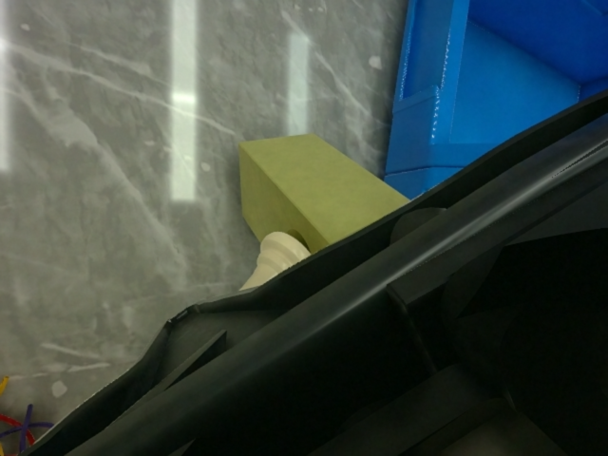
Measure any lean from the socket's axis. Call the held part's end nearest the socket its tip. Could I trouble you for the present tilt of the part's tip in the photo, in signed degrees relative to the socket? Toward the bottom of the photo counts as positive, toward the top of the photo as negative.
-24°

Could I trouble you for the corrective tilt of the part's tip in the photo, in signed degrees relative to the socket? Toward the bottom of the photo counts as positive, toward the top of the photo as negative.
+24°

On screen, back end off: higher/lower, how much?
Lower, 24°

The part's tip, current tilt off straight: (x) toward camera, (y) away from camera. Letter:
y

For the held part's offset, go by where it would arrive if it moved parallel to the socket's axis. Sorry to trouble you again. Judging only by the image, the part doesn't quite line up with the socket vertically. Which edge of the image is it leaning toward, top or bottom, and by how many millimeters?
Top, 1.9 mm

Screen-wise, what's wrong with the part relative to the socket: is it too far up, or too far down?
It's too far up on the screen.

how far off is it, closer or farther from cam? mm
closer, 12.1 mm

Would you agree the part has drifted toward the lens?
Yes

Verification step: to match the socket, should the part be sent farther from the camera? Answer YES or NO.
YES
